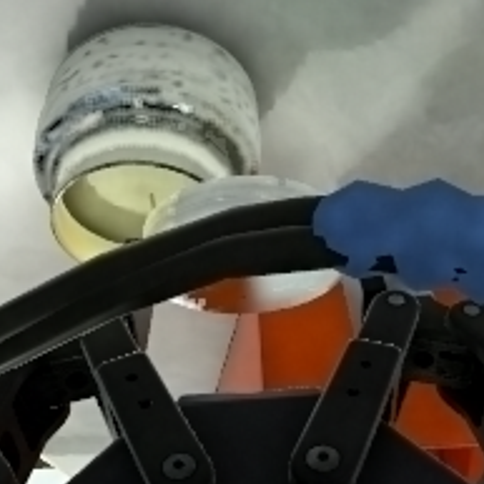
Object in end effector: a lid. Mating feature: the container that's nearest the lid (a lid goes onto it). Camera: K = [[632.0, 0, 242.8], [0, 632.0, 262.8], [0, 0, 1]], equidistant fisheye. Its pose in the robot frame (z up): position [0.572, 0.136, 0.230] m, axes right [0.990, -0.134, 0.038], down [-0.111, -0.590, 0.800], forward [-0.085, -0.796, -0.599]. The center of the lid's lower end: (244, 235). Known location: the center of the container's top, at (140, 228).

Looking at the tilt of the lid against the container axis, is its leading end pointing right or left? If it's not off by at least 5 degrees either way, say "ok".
ok

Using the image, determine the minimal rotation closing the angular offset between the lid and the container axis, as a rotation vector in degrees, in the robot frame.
[-8, 1, 0]

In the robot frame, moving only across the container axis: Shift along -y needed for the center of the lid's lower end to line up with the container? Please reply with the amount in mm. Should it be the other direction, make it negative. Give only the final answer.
-4

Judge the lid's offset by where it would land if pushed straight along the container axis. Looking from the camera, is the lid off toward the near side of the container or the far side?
Near side

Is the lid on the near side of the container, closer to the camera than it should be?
Yes

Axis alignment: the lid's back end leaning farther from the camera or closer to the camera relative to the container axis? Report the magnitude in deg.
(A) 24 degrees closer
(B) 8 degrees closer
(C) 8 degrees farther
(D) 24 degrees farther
C

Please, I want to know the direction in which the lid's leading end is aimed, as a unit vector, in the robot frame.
[0.02, 0.13, -0.99]

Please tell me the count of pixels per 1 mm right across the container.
3.1

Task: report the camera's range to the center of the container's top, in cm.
20.2 cm

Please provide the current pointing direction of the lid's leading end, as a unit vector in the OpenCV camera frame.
[-0.04, -0.87, 0.49]

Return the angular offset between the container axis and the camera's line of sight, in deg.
50

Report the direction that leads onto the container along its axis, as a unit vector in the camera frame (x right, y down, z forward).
[-0.04, -0.80, 0.60]

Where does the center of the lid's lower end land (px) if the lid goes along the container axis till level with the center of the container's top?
(244, 223)
